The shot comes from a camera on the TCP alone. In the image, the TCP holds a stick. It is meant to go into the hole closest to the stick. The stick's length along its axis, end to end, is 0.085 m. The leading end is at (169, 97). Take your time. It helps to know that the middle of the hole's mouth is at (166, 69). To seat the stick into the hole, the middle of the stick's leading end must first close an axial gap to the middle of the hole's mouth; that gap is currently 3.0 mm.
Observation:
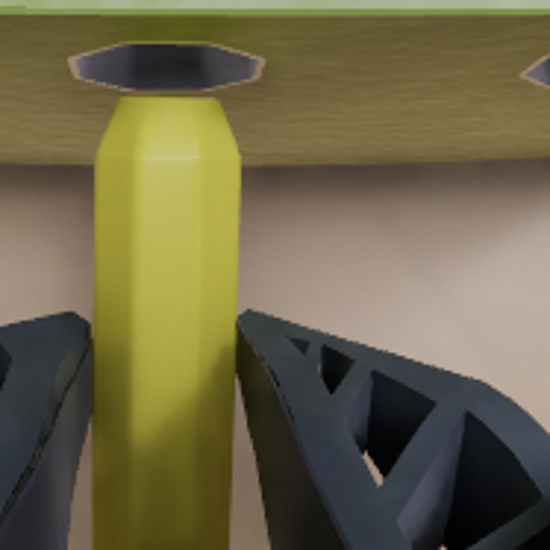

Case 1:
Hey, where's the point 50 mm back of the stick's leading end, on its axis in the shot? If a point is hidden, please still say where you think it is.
(161, 485)
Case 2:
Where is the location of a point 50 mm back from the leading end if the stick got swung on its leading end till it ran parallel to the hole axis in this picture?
(167, 509)
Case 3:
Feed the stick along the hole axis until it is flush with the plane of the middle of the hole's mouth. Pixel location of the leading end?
(169, 73)
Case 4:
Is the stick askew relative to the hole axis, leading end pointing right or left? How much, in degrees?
right, 1 degree
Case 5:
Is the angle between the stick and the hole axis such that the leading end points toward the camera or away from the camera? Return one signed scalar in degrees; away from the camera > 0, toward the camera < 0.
-12
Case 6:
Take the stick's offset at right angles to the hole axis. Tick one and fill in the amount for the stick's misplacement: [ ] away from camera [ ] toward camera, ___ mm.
Away from camera, 2.1 mm
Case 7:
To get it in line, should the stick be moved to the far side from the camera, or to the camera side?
To the camera side, 2.1 mm.
